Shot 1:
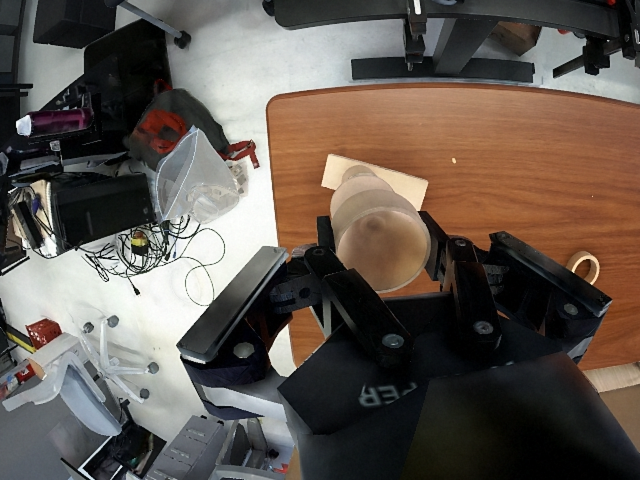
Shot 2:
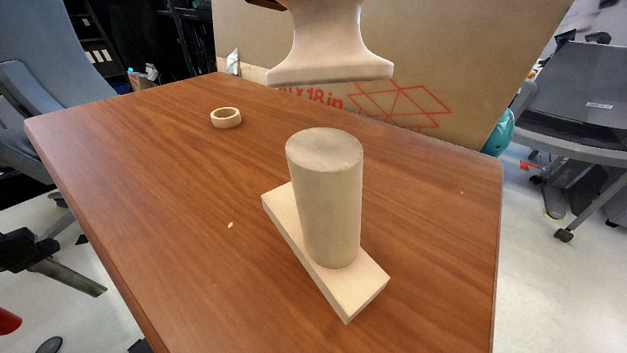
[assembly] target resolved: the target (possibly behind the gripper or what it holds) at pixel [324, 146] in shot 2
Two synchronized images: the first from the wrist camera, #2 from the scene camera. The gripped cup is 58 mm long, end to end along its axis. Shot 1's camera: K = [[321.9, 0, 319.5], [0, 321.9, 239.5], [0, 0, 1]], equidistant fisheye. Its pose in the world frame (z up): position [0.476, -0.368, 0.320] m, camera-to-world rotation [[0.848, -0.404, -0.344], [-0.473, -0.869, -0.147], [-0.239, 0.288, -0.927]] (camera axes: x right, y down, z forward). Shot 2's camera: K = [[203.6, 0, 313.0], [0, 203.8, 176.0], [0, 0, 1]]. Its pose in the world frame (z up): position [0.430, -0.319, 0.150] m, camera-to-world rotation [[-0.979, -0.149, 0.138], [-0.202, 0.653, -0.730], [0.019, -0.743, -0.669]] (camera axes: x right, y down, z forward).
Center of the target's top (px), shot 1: [364, 195]
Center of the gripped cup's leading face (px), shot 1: [363, 206]
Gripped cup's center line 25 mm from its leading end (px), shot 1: [370, 223]
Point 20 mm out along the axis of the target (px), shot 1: [360, 200]
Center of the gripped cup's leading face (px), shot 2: [328, 84]
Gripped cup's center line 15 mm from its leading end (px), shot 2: [326, 31]
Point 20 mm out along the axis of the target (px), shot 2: [327, 95]
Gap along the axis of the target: 22.4 mm
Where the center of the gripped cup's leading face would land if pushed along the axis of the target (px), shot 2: [324, 140]
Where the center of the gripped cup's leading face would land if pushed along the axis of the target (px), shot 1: [367, 199]
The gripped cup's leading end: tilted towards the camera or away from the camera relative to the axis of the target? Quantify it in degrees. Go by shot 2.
18 degrees towards
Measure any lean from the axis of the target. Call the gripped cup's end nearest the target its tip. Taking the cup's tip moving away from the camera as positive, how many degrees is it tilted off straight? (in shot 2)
-18°
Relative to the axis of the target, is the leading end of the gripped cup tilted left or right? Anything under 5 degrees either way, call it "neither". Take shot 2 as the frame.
Right
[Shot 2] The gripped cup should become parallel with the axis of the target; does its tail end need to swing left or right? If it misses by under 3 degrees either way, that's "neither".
Right
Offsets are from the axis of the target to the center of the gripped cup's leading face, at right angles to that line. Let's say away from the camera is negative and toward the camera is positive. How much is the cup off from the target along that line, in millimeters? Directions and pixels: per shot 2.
-3.9 mm
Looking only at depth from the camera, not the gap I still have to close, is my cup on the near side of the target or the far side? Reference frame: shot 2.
It's on the far side.
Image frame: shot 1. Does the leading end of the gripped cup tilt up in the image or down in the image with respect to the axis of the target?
Up
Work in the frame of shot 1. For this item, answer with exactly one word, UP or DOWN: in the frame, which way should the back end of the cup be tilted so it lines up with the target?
UP
